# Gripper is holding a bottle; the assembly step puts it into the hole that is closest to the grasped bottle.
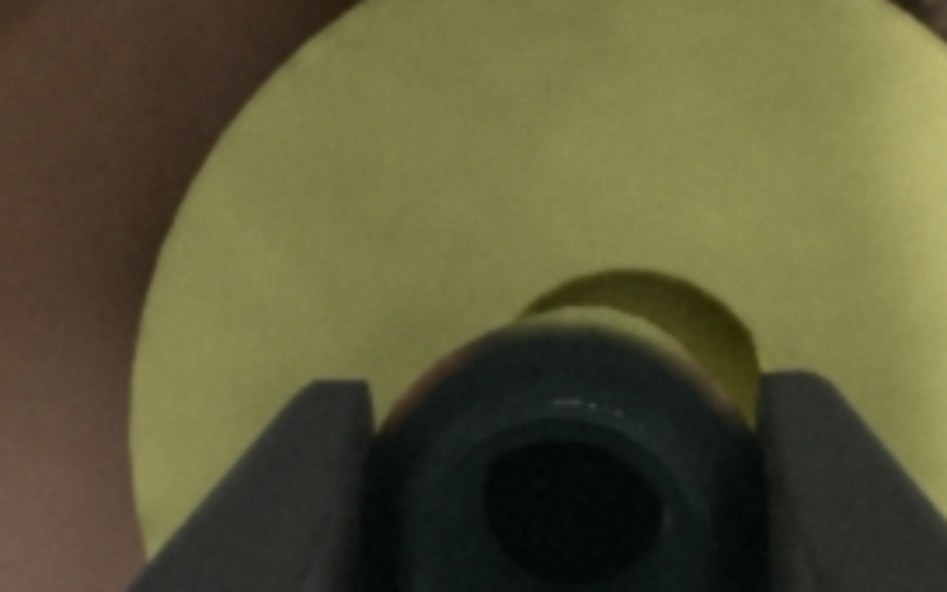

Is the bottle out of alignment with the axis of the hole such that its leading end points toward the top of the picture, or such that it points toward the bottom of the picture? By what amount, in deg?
down, 6.2 degrees
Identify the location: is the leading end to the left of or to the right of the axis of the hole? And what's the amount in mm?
left, 3 mm
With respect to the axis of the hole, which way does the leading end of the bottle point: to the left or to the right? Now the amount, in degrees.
right, 1.0 degrees
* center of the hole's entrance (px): (626,422)
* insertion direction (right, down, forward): [-0.01, 0.05, 1.00]
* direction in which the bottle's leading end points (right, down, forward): [0.01, 0.16, 0.99]
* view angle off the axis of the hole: 9.4 degrees
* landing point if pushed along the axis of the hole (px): (583,424)
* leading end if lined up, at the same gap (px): (630,451)
